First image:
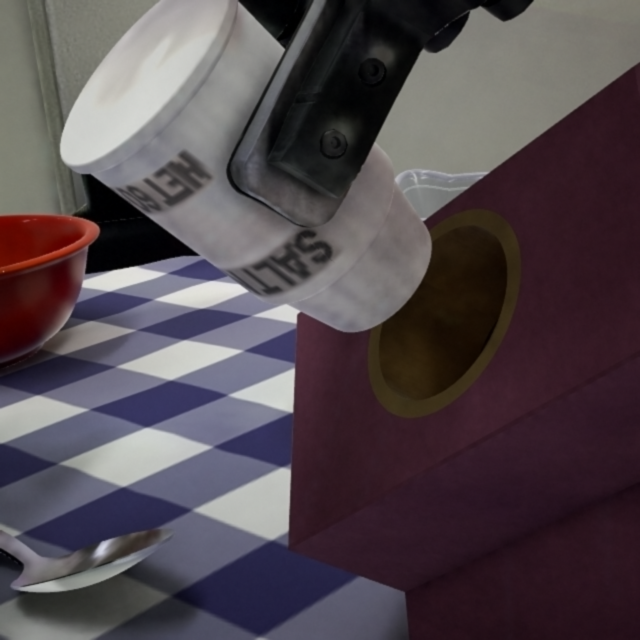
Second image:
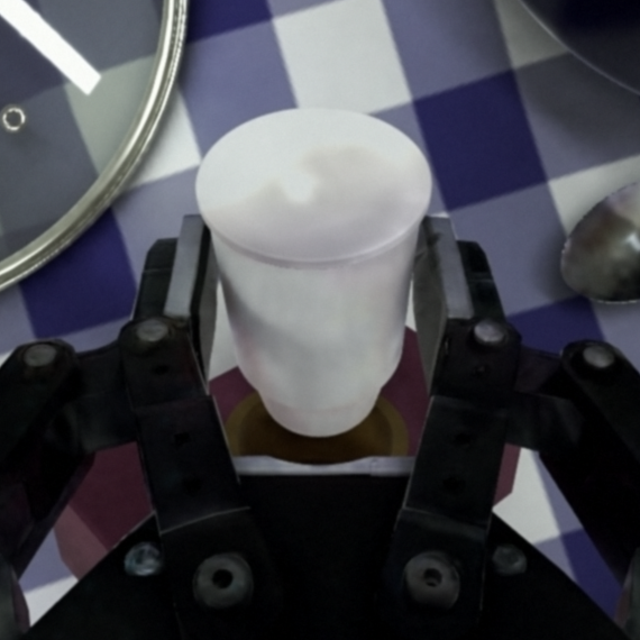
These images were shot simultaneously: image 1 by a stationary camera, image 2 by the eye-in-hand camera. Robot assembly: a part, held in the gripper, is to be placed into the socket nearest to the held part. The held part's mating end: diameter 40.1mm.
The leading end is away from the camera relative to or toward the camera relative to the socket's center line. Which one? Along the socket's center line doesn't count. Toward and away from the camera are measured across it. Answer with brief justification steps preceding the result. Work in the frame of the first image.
The first image: leading end at (384, 280), socket at (440, 311)
The second image: leading end at (319, 393), socket at (315, 436)
Let g be the gap along the axis, d the offset away from the first image's camera, and s the offset downward in the first image
s ≈ -0.5 mm
In the first image it looks 13.6 mm out along the axis: 0.83 g + 0.56 d = 13.6
In the second image it looks 1.0 mm across the axis (right is positive): 1.0 d + 0.06 s = 1.0
Solving: g = 15.7 mm, d = 1.0 mm
Answer: Away
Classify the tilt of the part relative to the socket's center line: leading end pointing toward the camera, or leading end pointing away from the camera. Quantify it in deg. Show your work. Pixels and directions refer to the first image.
If it were straight, the part would be seen about 59° from end-on
It's seen about 59° from end-on
Its back end leans 59 - 59 = 0°
Answer: 0 deg
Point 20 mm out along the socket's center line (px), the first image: (369, 275)
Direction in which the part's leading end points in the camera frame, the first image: [0.67, 0.55, 0.51]
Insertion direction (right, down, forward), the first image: [0.78, 0.37, 0.49]
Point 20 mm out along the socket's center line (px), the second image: (316, 379)
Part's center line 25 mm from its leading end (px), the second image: (317, 329)
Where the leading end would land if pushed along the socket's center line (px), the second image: (319, 438)
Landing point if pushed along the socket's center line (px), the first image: (438, 308)
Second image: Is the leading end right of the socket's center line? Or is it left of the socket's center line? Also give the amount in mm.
Right, 1.0 mm
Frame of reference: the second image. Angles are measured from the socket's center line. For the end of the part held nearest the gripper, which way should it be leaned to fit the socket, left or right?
right
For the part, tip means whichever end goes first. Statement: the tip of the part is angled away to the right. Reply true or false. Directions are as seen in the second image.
true
